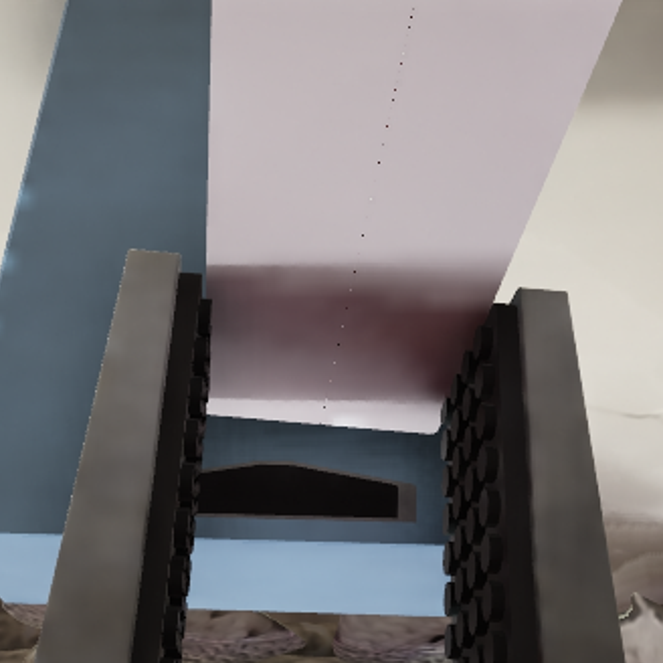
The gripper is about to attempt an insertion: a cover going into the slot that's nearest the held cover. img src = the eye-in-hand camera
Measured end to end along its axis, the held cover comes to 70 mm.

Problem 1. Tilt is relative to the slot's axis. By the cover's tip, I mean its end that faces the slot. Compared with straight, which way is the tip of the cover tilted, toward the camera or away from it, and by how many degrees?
Toward the camera, 3°

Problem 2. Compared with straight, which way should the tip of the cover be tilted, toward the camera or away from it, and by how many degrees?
Away from the camera, 3°

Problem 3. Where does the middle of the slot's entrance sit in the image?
[274, 489]

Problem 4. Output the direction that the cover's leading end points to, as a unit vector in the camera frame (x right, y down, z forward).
[-0.10, 0.56, 0.82]

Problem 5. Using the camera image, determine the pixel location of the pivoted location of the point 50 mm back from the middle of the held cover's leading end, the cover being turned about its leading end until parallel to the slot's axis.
[289, 71]

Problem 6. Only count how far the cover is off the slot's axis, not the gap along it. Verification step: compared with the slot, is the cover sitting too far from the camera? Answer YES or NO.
YES

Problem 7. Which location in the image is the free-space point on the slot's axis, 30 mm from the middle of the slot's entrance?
[247, 354]

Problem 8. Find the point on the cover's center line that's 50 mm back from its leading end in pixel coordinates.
[399, 40]

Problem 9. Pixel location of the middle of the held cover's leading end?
[320, 416]

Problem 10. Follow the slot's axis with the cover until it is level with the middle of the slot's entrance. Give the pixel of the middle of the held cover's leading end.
[323, 447]

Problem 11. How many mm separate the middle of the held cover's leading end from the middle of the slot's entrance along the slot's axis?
7.9 mm

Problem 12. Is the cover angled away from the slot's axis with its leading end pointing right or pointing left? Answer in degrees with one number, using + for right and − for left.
-9

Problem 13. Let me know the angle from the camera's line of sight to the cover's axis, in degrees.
32 degrees
